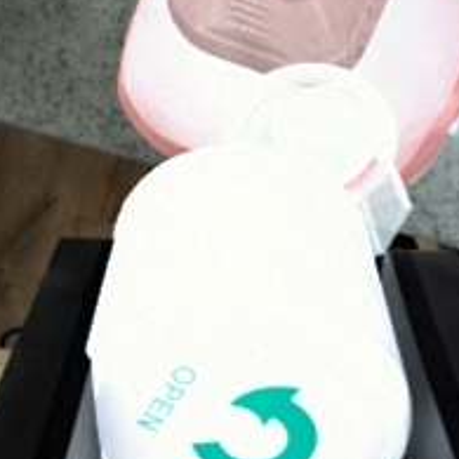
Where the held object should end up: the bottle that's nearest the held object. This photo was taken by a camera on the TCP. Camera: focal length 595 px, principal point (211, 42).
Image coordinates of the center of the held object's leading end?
(240, 252)

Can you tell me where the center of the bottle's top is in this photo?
(330, 205)

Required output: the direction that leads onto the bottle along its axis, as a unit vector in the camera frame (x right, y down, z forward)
[0.06, -0.33, 0.94]

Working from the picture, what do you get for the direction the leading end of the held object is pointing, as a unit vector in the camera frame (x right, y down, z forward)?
[0.06, -0.33, 0.94]

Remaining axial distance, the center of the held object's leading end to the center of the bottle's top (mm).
20 mm

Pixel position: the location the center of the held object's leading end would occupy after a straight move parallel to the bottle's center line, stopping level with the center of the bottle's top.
(242, 165)

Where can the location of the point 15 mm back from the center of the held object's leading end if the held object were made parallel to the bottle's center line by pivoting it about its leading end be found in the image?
(237, 352)

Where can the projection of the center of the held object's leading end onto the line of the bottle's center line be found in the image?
(350, 301)

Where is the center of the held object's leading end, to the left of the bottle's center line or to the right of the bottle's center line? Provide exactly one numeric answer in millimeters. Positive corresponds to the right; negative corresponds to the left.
-13

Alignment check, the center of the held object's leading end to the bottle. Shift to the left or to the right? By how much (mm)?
13 mm right

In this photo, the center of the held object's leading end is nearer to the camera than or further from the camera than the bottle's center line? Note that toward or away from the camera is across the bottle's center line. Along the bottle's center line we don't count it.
nearer

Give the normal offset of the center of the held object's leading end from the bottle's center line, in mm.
16
